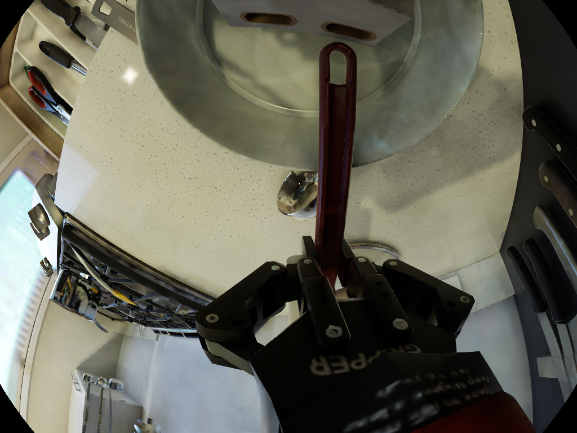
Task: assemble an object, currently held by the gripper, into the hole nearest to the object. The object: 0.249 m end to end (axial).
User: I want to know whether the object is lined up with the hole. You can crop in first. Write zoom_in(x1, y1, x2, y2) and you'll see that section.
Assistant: zoom_in(250, 20, 410, 180)
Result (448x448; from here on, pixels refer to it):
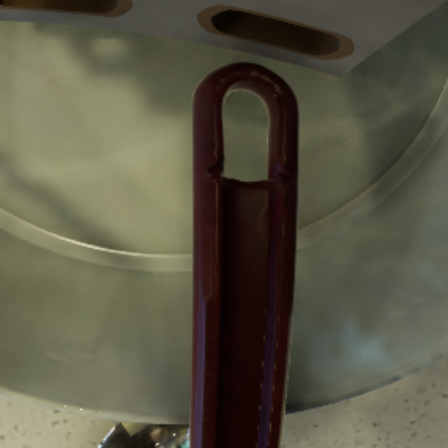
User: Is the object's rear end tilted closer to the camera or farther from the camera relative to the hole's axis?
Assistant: Farther
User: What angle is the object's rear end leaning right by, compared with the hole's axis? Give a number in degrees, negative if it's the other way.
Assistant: 8
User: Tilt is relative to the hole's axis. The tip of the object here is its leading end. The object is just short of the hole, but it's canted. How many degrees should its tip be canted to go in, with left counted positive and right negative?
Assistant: -8°
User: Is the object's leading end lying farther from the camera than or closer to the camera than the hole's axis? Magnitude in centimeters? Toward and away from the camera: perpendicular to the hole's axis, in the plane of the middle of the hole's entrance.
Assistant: Farther, 1.10 cm
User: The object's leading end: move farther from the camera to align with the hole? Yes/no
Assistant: No
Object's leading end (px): (245, 63)
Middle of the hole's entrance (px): (276, 33)
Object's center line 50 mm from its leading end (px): (242, 312)
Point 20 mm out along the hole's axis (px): (262, 133)
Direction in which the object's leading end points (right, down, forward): [0.00, -0.90, -0.43]
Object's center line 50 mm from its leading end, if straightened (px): (207, 308)
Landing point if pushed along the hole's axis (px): (247, 49)
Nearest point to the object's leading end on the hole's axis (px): (274, 47)
